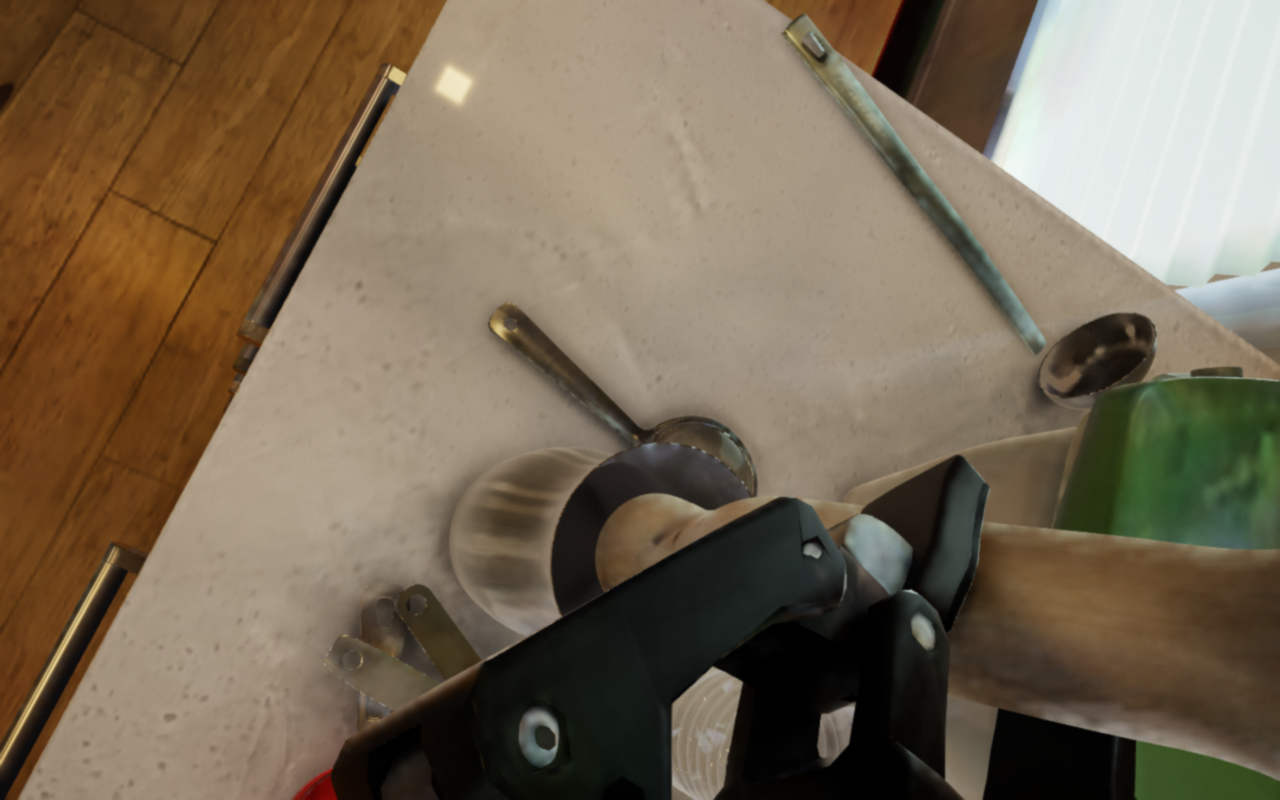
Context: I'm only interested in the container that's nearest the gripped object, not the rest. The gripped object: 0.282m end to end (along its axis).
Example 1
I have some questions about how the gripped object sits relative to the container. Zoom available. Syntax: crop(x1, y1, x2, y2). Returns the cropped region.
crop(470, 360, 880, 770)
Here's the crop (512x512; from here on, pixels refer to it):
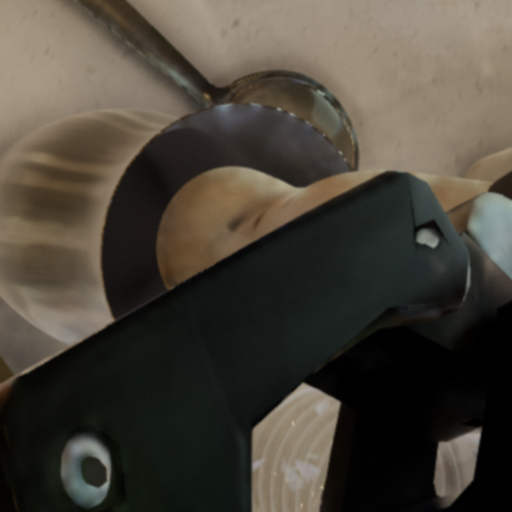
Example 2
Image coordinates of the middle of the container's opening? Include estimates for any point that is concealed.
(242, 250)
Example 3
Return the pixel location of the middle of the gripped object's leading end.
(230, 245)
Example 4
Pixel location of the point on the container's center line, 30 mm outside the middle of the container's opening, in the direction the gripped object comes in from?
(291, 257)
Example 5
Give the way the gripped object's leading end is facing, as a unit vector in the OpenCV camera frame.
[-0.29, 0.09, 0.95]
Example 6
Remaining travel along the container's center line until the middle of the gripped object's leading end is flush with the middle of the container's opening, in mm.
2.9 mm
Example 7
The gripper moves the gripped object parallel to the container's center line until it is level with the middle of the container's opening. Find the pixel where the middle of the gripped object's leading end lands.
(226, 245)
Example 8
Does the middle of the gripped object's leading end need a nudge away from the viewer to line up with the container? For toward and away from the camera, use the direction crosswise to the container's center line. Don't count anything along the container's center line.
yes
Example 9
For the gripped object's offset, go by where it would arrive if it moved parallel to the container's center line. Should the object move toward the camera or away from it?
away
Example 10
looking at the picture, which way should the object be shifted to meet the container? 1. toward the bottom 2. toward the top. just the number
1
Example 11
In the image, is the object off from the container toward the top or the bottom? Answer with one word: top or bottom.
top
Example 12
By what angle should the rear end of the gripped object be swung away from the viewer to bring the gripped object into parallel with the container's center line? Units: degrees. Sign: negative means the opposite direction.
6
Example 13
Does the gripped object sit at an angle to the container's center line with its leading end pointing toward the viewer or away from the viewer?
away
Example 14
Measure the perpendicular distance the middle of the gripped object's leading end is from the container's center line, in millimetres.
4.9
